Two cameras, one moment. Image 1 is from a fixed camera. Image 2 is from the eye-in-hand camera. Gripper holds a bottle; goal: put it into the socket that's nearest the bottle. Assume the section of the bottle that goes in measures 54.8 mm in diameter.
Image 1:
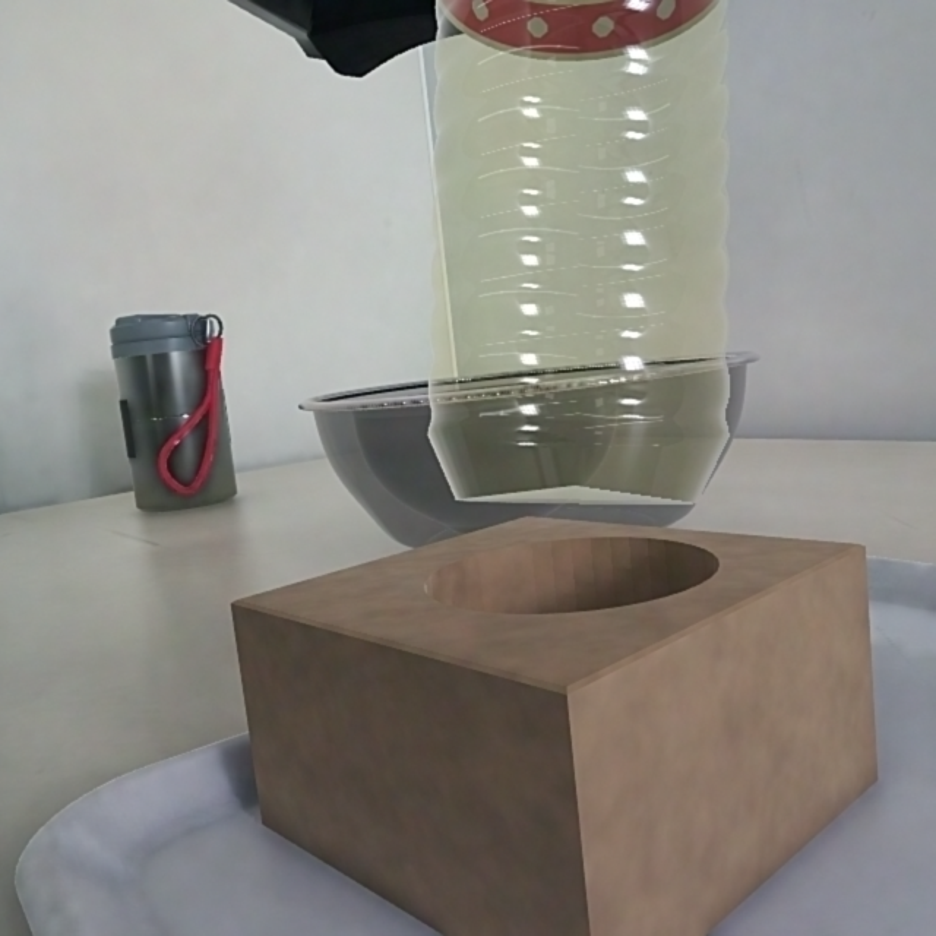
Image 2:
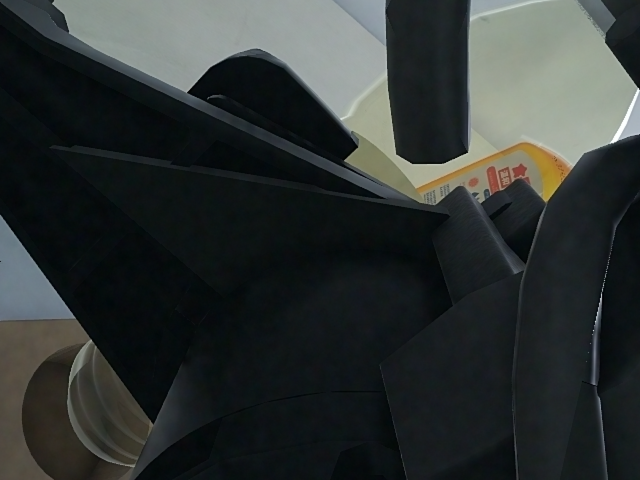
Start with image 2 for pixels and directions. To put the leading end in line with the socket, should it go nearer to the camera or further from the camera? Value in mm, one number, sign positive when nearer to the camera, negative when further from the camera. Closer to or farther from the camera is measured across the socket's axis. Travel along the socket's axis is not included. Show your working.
Image 2: leading end at [122, 407], socket at [91, 412]
Image 1: leading end at [575, 501], socket at [568, 570]
Let g be the gap along the axis, d the offset away from image 2's camera, and s the offset downward in image 2
s ≈ 1.7 mm
In image 2 it looks 11.1 mm out along the axis: 0.57 g + 0.82 d = 11.1
In image 1 it looks 12.4 mm out along the axis: 0.97 g - 0.14 d - 0.2 s = 12.4
Solving: g = 13.7 mm, d = 4.0 mm
Final answer: 4.0

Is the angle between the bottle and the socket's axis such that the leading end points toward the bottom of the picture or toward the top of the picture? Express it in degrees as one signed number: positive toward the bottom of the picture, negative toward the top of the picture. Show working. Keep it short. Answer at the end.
Leading end at [122, 407]
50 mm back along its center line: [199, 348]
If it were straight, that would be at [212, 377]
The difference has a component of 31.5 px toward the top of the picture
At about 2.94 px/mm, that's 31.5 / 2.94 = 10.7 mm
Its tail end leans asin(10.7 / 50) = 12° that way, so its leading end points toward the bottom of the picture
Final answer: 12

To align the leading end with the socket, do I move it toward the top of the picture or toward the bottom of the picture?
Up

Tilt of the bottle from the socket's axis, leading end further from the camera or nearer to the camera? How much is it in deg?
Further, 1°
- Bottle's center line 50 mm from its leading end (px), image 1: [577, 235]
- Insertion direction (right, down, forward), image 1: [0.11, 0.99, 0.12]
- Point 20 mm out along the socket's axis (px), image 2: [123, 402]
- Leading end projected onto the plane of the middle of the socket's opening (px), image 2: [101, 414]
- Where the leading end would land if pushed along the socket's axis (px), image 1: [581, 573]
